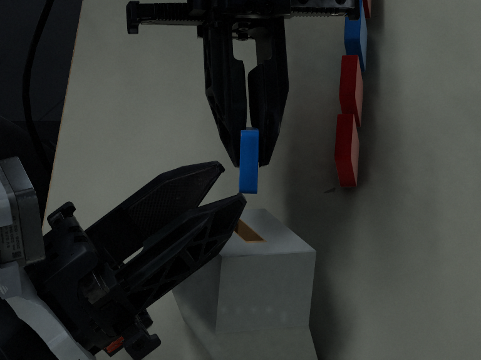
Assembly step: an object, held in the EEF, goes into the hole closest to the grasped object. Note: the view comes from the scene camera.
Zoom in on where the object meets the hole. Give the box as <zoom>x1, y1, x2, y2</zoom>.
<zoom>140, 110, 320, 290</zoom>
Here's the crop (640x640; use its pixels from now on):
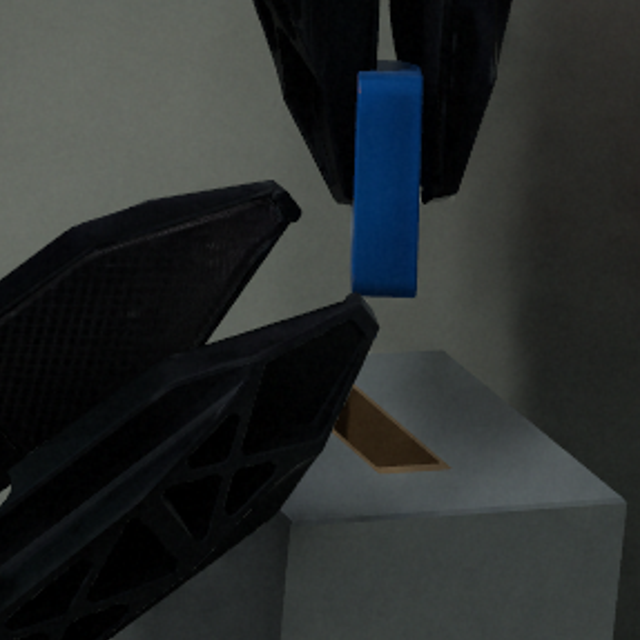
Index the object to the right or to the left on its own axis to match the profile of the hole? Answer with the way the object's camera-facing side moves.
right
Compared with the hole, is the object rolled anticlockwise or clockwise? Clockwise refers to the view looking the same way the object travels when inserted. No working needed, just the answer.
clockwise
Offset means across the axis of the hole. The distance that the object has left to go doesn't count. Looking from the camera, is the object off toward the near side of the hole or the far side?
Near side
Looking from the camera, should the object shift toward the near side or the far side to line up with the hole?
Far side
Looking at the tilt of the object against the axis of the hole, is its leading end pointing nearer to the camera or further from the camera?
nearer
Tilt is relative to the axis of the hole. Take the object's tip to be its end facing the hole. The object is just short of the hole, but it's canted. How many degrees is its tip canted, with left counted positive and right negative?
-3.5°
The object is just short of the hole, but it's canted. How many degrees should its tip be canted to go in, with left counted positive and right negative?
+3.5°
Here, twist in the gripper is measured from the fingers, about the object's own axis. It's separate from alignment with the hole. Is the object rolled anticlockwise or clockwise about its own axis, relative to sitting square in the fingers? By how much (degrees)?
14.1° clockwise
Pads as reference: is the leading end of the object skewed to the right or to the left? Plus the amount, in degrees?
0.4° right
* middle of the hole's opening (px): (364, 426)
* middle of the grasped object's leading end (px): (382, 286)
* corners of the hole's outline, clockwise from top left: (289, 390), (352, 386), (440, 463), (377, 467)
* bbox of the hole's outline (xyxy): [289, 386, 440, 467]
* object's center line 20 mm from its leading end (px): (386, 149)
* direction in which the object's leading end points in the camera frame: [-0.03, 0.99, 0.11]
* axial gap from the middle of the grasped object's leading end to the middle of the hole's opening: 22.5 mm
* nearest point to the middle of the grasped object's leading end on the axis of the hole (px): (377, 281)
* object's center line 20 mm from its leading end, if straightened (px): (394, 155)
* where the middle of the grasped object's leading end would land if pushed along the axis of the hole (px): (369, 431)
